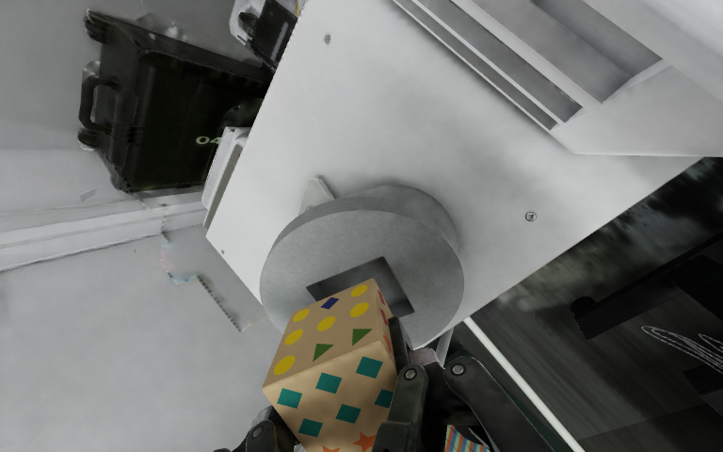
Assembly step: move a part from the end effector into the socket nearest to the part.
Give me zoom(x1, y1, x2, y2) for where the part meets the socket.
zoom(200, 172, 480, 452)
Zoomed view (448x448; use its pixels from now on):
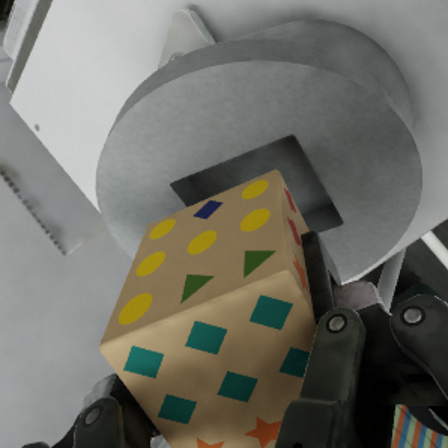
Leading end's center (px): [242, 252]
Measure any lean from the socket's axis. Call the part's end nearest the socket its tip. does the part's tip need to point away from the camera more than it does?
no
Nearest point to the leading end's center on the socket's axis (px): [261, 252]
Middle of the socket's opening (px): [260, 204]
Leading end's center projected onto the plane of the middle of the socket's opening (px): [243, 205]
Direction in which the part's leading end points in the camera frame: [-0.01, -0.28, 0.96]
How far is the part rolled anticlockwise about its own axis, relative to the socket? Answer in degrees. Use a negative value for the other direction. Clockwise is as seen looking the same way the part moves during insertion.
-1
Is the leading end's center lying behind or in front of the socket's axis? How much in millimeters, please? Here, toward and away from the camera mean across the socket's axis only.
0 mm
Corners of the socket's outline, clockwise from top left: [168, 183], [293, 133], [345, 224], [232, 262]
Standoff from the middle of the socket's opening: 26 mm
